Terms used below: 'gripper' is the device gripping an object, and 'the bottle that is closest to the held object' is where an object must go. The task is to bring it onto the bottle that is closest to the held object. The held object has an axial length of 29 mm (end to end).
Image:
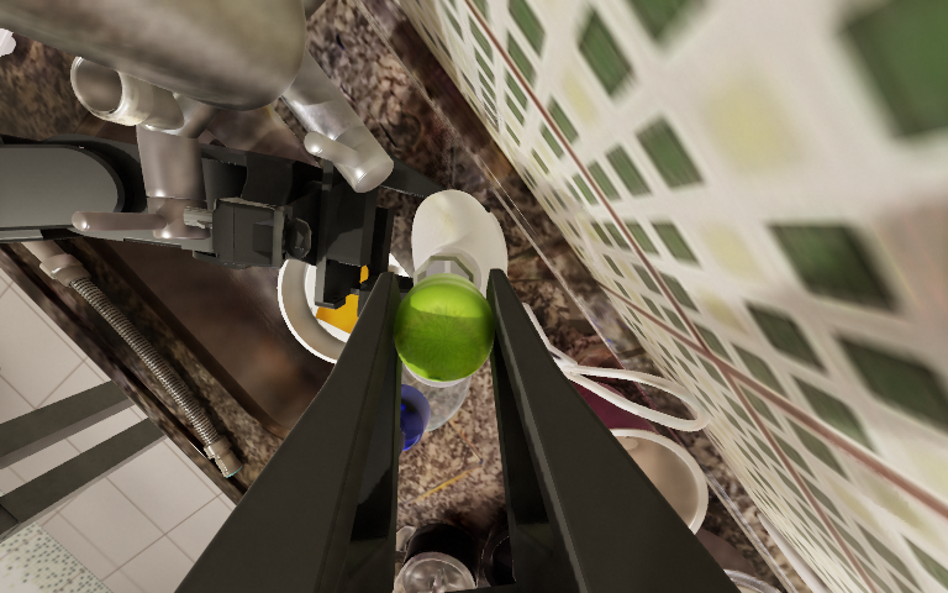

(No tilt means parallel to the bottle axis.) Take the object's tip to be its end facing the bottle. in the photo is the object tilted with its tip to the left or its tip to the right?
left
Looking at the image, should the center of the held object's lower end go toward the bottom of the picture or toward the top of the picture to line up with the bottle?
up
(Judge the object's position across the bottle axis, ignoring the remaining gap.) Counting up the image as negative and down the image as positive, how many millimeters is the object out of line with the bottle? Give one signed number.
+8.0 mm
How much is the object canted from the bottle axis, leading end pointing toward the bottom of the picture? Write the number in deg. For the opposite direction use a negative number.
4
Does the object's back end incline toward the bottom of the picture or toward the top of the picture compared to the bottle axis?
up
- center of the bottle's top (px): (443, 286)
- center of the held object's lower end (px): (445, 314)
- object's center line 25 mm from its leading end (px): (444, 335)
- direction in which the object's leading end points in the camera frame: [-0.09, -0.15, 0.98]
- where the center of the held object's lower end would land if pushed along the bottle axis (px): (447, 310)
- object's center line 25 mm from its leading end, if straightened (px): (426, 342)
